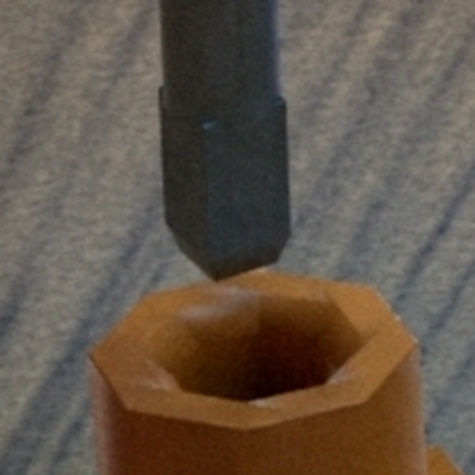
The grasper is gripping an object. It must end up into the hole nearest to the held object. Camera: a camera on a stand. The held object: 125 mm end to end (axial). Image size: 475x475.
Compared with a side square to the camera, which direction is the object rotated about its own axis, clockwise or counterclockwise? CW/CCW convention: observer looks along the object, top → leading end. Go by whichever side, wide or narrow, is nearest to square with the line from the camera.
counterclockwise
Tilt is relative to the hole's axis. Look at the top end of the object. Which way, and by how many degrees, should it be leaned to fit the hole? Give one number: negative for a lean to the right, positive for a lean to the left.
+2°
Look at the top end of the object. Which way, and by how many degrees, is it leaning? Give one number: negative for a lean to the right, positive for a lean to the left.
-2°
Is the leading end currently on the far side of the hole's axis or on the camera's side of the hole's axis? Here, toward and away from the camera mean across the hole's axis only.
camera's side
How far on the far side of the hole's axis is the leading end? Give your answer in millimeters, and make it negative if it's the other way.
-3.1
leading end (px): [229, 258]
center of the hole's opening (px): [252, 346]
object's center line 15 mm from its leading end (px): [222, 102]
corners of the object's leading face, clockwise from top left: [172, 252], [245, 228], [286, 265], [213, 289]
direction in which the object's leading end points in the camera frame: [0.04, 0.83, 0.56]
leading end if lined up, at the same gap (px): [244, 240]
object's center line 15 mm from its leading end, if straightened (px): [216, 98]
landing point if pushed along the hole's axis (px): [237, 365]
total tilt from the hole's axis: 4°
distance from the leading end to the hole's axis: 3.4 mm
